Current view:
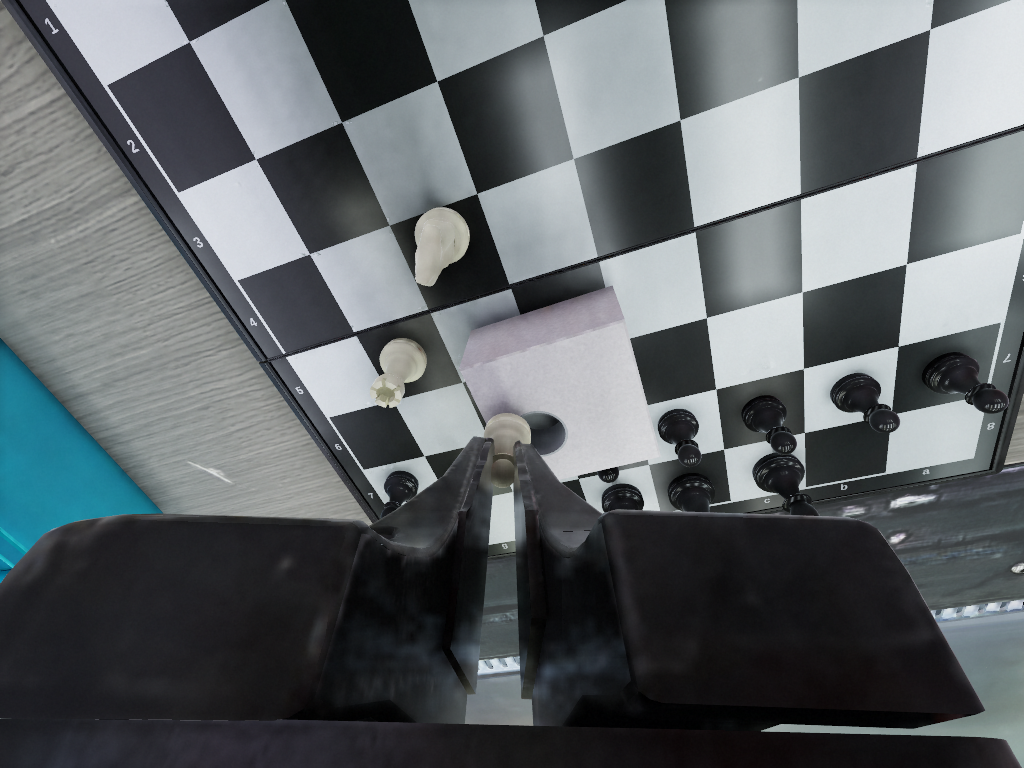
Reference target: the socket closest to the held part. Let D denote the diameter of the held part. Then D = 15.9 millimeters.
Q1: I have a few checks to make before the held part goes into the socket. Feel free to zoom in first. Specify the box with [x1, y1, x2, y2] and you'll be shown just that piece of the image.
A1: [410, 340, 610, 540]
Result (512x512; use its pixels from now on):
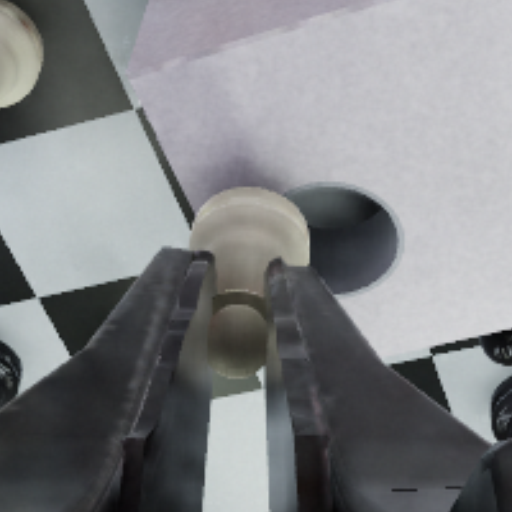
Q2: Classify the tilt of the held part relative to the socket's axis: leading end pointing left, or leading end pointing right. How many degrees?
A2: 1 degree right
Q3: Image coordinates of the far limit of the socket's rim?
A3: (325, 294)
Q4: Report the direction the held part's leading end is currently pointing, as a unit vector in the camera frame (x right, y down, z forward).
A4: [0.07, -0.55, 0.83]
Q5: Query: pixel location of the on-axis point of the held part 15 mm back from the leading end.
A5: (241, 308)
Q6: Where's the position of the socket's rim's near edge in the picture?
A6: (334, 186)
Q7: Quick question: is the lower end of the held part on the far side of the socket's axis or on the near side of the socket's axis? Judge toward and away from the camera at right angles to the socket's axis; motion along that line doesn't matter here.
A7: Near side
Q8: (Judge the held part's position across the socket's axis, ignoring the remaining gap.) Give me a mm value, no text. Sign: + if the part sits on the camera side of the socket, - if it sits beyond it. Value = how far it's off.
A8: 3.3
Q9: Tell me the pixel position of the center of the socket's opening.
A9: (329, 242)
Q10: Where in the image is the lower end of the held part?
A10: (251, 231)
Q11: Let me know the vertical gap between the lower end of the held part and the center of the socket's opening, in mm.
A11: 2.9
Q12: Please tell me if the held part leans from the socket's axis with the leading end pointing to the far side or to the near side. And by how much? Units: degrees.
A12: 1 degree to the near side
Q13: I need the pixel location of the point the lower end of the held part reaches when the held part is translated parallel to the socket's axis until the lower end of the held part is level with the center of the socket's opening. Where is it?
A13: (252, 218)
